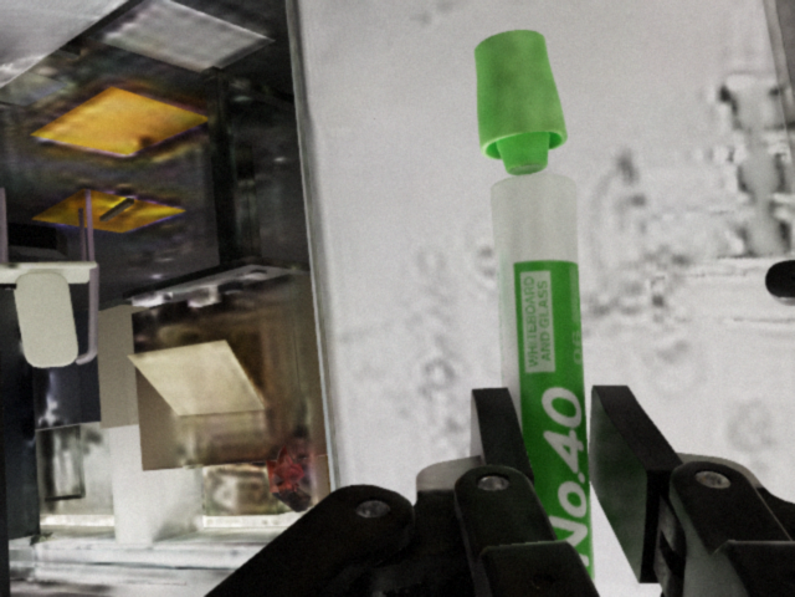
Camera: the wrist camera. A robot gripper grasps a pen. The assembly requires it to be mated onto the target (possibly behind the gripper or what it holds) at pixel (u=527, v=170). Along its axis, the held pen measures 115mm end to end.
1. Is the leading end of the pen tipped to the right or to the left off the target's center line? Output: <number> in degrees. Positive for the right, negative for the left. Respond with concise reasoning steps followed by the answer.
Leading end at (532, 185)
50 mm back along its center line: (544, 418)
If it were straight, that would be at (564, 417)
The difference has a component of 20.5 px to the left
At about 4.88 px/mm, that's 20.5 / 4.88 = 4.2 mm
Its rear end leans asin(4.2 / 50) = 5° that way, so its leading end points to the right
Final answer: +5
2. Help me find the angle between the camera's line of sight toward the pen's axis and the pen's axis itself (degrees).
74°
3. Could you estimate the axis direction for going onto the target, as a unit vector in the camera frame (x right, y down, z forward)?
[-0.11, -0.98, 0.14]
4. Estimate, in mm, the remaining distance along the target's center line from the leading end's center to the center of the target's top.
2.8 mm
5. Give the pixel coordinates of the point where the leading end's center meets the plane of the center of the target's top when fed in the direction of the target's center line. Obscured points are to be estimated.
(530, 172)
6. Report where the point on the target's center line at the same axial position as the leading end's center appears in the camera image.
(528, 182)
